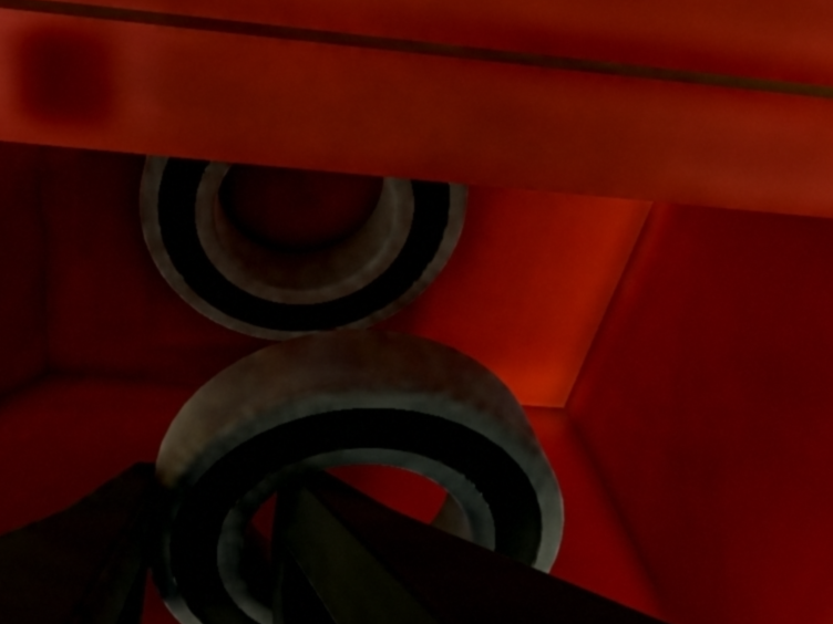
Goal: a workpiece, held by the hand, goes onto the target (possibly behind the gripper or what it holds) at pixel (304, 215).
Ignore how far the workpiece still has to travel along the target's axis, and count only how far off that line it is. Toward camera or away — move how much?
24 mm toward the camera.

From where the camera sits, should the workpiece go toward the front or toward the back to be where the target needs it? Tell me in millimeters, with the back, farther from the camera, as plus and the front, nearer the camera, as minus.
-24 mm

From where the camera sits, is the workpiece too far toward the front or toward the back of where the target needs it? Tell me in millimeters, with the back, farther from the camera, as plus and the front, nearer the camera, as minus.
+24 mm

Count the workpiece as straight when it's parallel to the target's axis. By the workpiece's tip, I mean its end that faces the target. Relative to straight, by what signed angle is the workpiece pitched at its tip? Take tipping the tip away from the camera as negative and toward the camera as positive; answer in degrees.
-5°

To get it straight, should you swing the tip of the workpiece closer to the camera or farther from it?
closer
